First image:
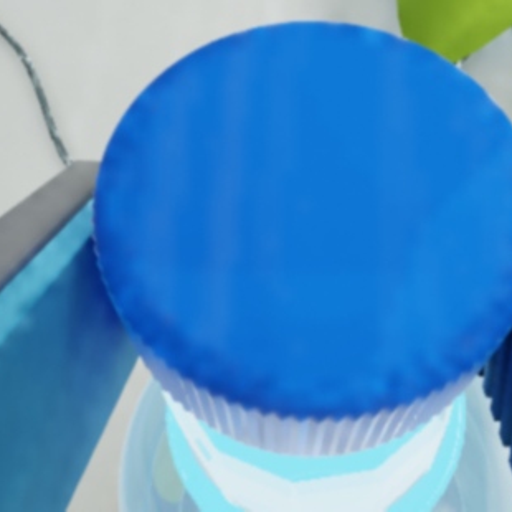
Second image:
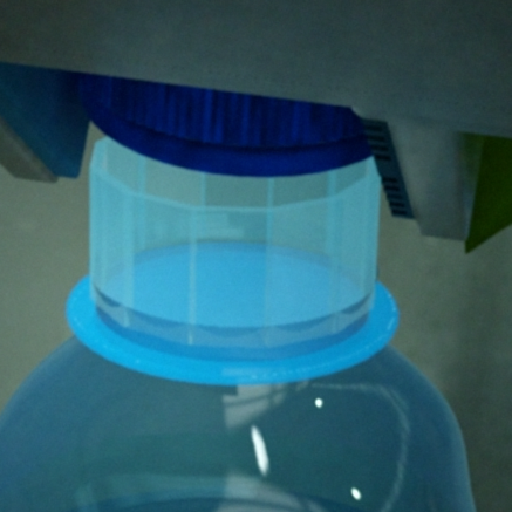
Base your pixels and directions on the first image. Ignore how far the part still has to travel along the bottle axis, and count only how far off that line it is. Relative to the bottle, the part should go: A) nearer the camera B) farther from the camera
A
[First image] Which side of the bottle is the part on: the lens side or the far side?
the far side
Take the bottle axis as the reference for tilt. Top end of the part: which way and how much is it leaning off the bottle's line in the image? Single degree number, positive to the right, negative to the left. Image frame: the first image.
3°
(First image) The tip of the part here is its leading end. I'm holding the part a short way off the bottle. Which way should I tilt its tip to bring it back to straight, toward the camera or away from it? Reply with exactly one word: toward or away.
toward
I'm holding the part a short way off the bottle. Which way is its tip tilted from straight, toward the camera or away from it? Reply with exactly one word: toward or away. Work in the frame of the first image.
away
